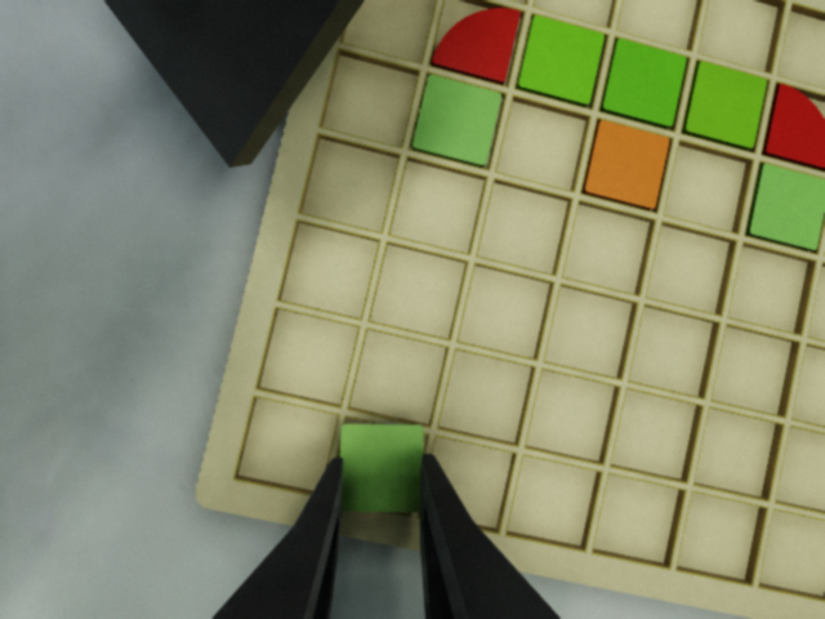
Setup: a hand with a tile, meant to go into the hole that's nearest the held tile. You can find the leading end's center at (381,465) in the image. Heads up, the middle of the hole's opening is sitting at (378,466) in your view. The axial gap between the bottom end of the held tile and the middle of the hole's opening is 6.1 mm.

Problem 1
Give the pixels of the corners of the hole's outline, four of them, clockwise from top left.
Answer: (346,416), (428,434), (410,514), (327,497)

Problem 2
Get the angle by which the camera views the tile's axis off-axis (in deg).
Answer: 7.5

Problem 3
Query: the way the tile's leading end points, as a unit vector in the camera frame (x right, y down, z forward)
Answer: [-0.02, 0.19, 0.98]

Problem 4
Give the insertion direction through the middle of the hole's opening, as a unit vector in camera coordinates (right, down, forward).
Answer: [-0.07, 0.02, 1.00]

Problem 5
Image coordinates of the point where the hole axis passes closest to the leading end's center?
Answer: (378,472)

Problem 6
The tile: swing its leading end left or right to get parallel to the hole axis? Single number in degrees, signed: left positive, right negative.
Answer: 2.9

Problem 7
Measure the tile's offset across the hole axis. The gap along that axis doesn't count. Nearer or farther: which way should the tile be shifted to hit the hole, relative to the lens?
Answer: Farther

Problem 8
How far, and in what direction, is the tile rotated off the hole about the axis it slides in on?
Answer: 11.8 degrees counterclockwise

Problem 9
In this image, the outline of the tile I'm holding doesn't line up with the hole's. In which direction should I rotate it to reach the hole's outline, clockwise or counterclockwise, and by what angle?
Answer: Clockwise, 11.8°.

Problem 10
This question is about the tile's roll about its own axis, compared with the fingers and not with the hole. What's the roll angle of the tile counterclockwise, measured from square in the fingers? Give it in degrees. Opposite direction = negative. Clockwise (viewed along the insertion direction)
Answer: 0.7
